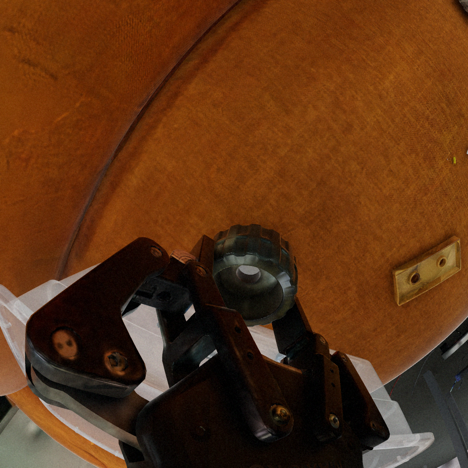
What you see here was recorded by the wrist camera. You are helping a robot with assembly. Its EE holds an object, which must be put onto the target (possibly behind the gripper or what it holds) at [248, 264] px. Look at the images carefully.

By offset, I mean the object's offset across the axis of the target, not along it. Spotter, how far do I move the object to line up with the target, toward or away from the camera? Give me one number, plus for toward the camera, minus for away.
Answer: -2.8 mm
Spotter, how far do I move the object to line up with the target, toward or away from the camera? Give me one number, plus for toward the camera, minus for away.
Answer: -2.8 mm
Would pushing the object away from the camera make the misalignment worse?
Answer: No
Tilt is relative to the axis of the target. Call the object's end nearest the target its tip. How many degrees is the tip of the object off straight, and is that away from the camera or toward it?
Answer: 8°, toward the camera
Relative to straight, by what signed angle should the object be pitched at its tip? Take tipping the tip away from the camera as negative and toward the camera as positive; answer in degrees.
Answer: -8°
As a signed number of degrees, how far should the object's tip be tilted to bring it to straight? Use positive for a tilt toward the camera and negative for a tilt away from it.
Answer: -8°
